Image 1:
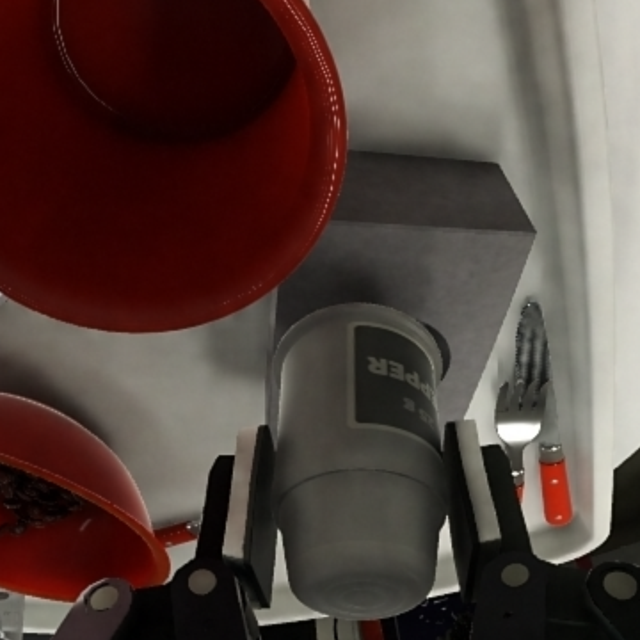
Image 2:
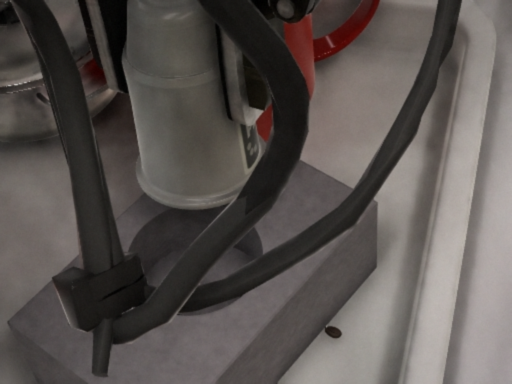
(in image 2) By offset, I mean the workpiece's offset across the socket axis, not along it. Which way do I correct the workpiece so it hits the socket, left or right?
left

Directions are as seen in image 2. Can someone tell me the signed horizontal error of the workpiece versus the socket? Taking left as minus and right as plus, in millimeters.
+9.2 mm

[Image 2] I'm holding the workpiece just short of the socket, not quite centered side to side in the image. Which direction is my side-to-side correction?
Leftward.

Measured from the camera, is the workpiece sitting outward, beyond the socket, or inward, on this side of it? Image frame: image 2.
Outward

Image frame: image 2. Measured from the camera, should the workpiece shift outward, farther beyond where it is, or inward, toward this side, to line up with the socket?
Inward

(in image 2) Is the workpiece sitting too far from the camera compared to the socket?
Yes

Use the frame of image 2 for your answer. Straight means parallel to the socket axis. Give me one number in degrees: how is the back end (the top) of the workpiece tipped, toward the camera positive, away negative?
-8.5°

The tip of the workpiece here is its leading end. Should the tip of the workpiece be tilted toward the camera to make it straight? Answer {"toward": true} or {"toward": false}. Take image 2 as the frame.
{"toward": false}

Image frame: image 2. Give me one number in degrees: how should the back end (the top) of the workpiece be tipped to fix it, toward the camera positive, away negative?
+8.5°
